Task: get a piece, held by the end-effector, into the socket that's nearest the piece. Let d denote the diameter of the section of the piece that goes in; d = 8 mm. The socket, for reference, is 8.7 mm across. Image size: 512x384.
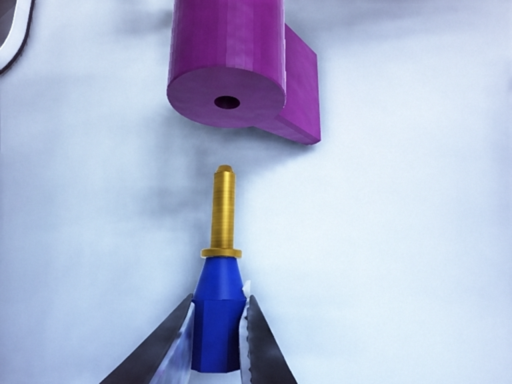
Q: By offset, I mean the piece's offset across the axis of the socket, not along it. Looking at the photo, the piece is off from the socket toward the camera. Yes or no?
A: No
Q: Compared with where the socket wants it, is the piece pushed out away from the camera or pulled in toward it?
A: Pushed out
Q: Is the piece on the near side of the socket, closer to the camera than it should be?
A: No
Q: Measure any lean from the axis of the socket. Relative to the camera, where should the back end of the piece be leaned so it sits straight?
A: Away from the camera
